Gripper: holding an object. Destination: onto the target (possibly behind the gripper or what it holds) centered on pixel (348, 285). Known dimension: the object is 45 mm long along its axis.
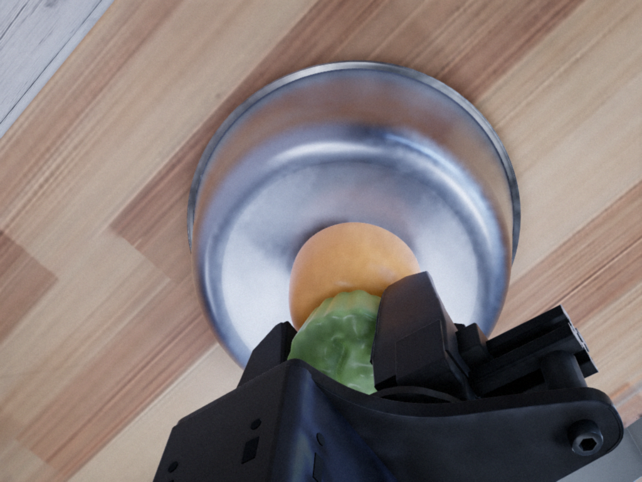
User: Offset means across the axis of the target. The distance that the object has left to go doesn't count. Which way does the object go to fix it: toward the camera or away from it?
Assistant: Away from the camera, 4.7 mm.

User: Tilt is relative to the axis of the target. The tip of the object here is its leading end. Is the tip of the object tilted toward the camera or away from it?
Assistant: toward

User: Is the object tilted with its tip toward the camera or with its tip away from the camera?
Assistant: It's tilted 8° with its tip toward the camera.

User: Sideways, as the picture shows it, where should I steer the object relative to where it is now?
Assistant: Further left

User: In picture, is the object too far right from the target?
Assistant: Yes

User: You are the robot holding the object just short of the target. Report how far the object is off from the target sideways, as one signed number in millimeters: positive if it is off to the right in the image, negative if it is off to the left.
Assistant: +2.2 mm
